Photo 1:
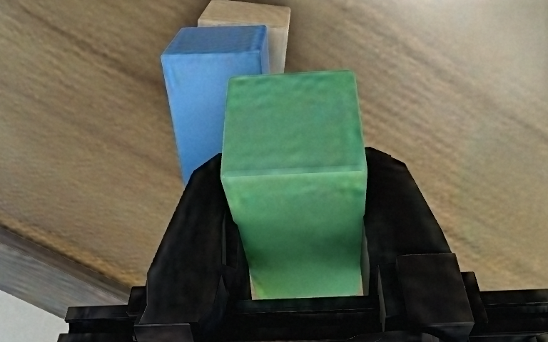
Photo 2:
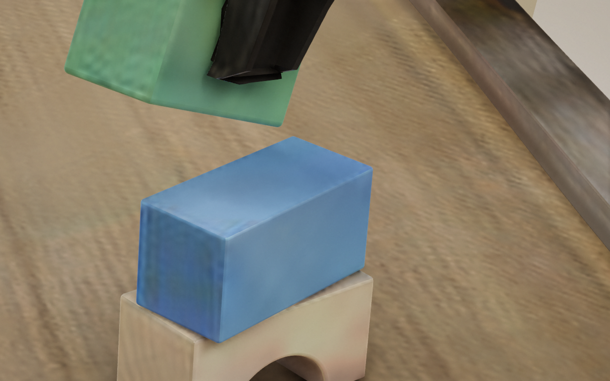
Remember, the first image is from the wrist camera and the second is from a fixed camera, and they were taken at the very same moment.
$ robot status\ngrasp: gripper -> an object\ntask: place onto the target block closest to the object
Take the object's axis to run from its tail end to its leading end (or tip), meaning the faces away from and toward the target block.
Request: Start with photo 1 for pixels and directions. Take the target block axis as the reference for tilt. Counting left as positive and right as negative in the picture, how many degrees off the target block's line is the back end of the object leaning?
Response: -7°

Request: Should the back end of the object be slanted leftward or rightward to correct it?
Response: It should be slanted leftward.

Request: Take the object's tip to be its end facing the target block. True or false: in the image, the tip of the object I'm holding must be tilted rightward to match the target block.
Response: True

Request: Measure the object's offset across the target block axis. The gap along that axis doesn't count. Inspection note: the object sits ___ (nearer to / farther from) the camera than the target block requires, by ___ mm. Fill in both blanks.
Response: Nearer to, 11.4 mm

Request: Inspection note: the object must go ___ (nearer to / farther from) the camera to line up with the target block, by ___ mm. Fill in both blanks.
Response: Farther from, 11.4 mm

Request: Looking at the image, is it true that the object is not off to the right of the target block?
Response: No

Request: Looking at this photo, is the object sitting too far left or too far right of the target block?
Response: It's sitting too far right.

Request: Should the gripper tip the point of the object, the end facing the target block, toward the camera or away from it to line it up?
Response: Away from it

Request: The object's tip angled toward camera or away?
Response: toward
